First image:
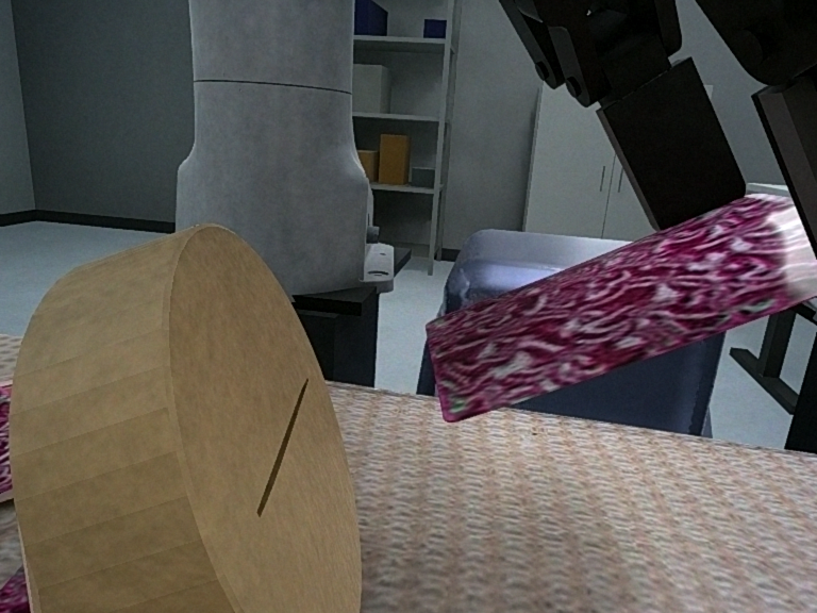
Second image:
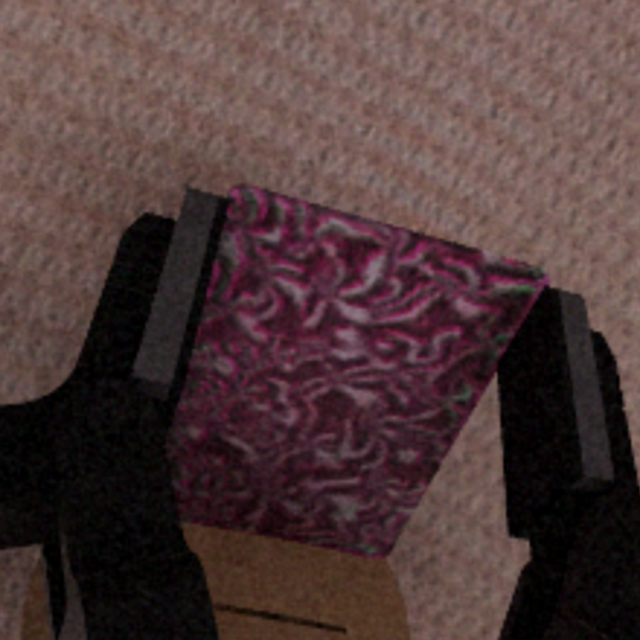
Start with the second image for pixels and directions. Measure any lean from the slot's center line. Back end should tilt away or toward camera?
away
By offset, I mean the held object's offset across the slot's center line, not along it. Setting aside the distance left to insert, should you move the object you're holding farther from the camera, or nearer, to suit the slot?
Farther
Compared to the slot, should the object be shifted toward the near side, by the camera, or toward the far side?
Toward the far side, 4.5 mm.
